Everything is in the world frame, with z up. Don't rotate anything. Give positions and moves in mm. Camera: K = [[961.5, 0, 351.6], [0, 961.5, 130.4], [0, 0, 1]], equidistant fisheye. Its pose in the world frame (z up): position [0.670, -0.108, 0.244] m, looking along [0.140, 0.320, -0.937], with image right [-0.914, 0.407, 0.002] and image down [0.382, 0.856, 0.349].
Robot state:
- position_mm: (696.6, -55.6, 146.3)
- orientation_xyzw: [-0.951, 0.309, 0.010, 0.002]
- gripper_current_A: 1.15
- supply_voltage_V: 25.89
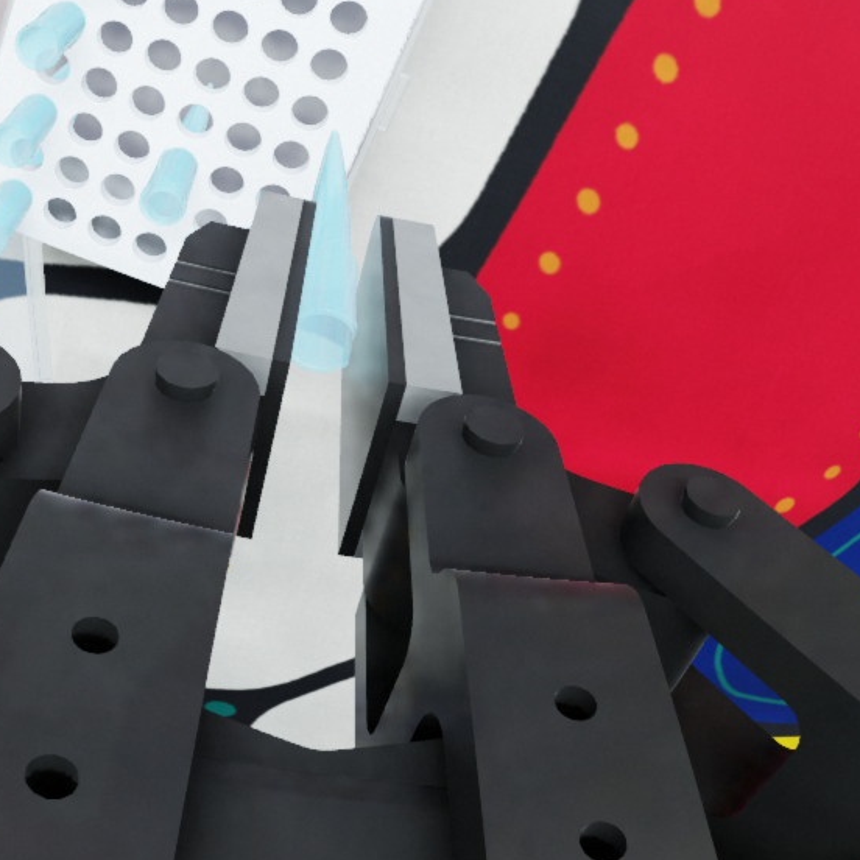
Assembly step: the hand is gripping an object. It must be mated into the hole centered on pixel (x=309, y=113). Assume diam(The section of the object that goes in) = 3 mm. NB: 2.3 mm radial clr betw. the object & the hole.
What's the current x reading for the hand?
696.6
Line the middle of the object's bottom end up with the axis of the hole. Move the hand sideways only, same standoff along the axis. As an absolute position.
(702.2, -56.2, 146.3)
